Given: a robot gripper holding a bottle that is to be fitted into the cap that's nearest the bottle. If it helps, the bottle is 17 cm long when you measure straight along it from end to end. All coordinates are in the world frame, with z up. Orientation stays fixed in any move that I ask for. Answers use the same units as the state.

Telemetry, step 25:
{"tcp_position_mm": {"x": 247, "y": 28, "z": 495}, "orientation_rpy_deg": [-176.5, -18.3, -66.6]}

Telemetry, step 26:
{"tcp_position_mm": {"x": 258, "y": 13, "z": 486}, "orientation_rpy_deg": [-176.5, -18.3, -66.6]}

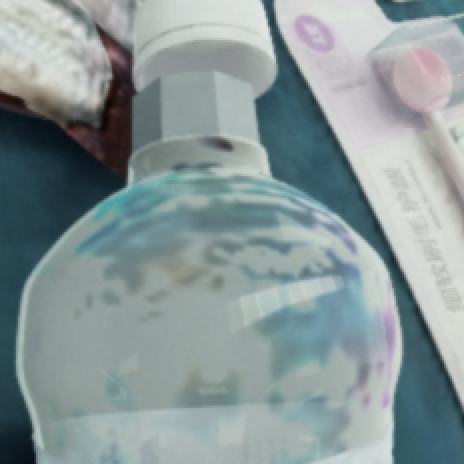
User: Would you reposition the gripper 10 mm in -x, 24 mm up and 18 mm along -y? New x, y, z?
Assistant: {"x": 248, "y": -5, "z": 510}
